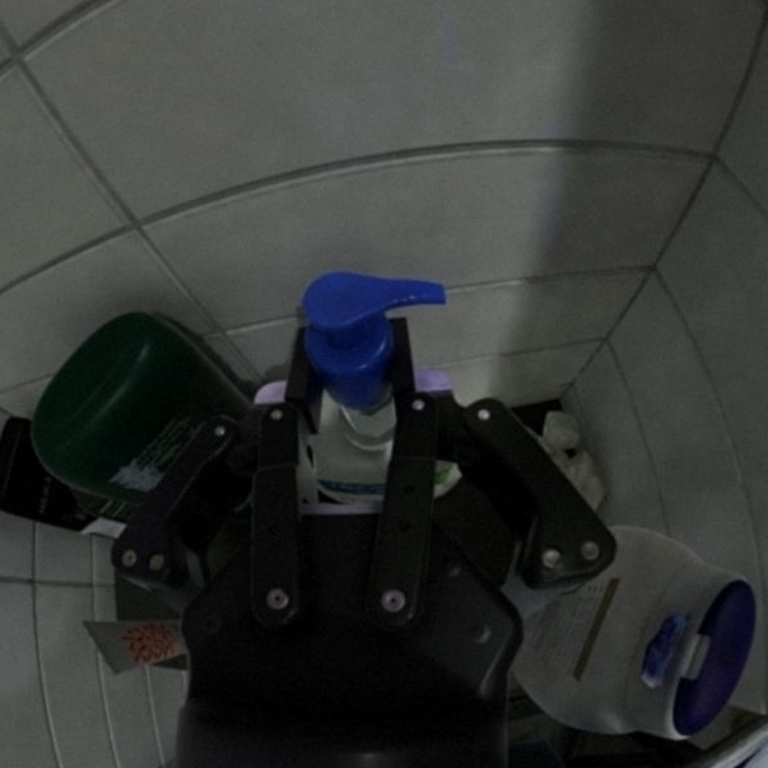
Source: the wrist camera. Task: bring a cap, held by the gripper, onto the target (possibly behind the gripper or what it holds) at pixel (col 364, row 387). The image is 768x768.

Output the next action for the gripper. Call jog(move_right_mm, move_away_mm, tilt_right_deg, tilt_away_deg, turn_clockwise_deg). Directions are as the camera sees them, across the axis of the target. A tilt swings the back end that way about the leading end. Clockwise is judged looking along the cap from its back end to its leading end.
jog(0.5, -5.2, -1, 1, 0)
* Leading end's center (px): (358, 373)
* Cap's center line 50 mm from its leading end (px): (336, 299)
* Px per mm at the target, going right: 2.5
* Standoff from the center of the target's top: 3.0 mm
